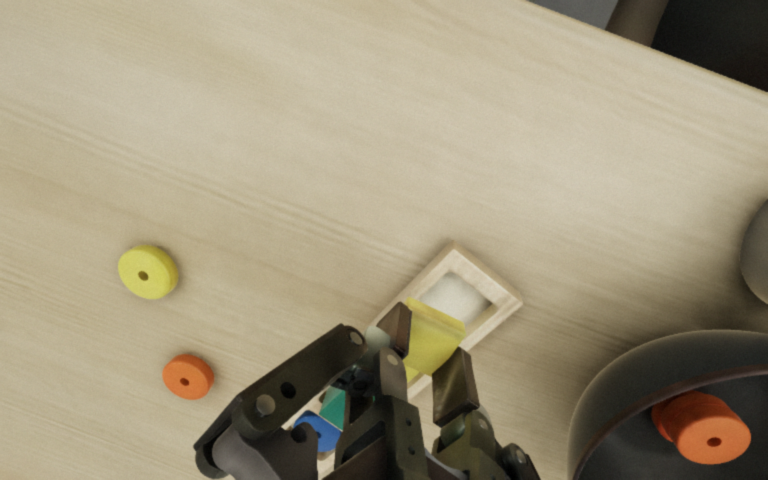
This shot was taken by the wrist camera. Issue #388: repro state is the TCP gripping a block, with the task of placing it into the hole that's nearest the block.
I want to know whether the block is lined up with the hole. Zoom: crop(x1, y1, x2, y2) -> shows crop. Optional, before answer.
crop(250, 190, 530, 470)
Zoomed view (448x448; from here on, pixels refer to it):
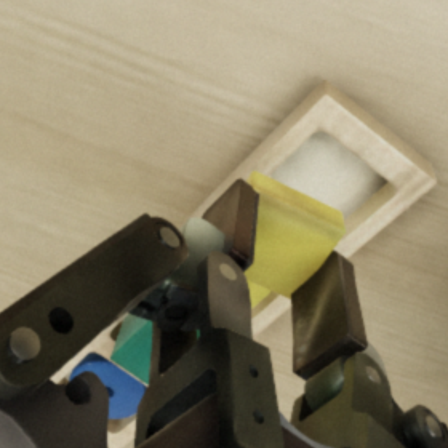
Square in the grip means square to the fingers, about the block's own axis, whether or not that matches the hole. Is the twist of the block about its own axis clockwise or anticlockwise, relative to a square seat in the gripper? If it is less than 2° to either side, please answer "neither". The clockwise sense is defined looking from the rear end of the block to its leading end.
Anticlockwise
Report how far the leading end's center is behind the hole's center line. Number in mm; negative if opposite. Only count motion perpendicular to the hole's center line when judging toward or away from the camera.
-7.8
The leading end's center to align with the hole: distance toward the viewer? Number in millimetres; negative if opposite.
-7.8
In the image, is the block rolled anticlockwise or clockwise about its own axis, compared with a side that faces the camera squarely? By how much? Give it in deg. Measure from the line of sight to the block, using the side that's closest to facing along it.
Clockwise, 29°
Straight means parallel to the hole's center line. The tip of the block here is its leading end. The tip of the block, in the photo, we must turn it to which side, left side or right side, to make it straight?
right
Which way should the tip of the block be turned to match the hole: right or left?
Right
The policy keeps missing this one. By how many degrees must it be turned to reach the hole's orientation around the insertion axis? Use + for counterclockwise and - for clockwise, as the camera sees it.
-12°
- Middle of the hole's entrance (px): [323, 193]
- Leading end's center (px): [274, 226]
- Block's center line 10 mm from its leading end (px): [274, 245]
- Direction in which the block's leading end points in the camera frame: [0.08, -0.38, 0.92]
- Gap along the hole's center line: 32.7 mm
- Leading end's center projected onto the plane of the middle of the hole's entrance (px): [278, 173]
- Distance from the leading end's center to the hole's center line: 18.5 mm
